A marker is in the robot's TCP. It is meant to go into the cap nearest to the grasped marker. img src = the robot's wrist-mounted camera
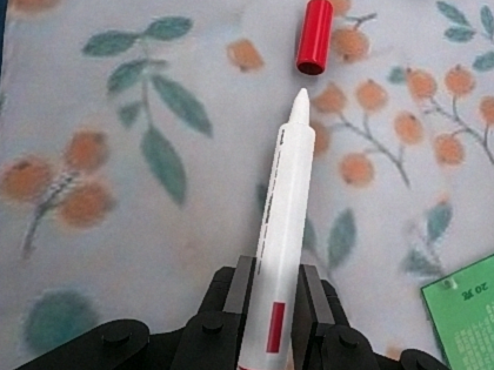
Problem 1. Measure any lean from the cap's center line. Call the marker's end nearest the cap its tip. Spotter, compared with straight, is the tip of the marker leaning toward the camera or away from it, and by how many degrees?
Away from the camera, 15°

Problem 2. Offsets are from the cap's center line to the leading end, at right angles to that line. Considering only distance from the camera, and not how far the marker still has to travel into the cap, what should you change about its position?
Move it farther from the camera

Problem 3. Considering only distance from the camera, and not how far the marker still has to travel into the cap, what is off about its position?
It is too close to the camera
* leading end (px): (303, 89)
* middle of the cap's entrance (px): (310, 68)
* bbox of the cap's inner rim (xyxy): [297, 62, 322, 75]
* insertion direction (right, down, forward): [0.15, -0.98, 0.14]
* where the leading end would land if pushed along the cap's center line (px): (307, 66)
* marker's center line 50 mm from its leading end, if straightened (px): (288, 183)
